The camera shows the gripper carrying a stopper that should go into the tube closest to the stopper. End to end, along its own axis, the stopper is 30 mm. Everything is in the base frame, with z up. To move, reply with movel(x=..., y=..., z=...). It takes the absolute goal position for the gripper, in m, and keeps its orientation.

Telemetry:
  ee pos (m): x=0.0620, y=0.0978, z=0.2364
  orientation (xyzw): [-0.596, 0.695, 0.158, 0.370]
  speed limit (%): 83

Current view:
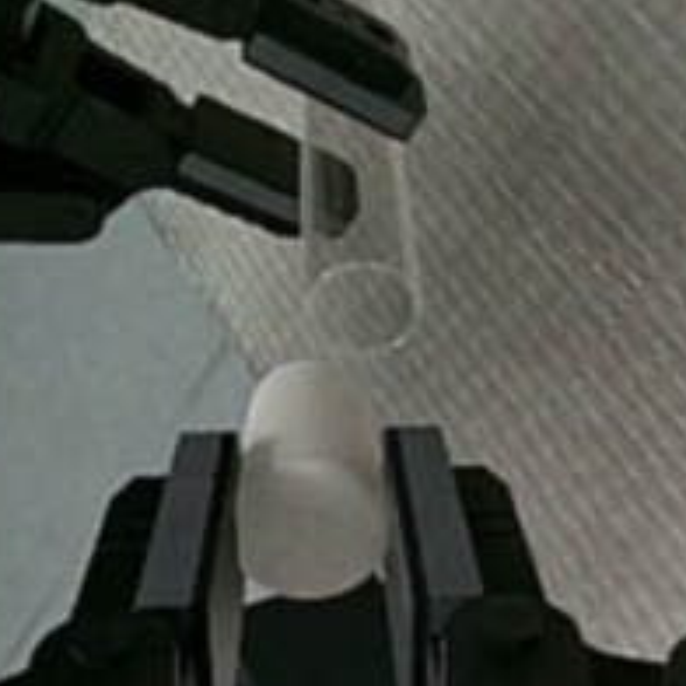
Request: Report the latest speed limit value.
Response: 83%

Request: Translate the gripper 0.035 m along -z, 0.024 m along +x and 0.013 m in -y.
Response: movel(x=0.0860, y=0.0848, z=0.2014)
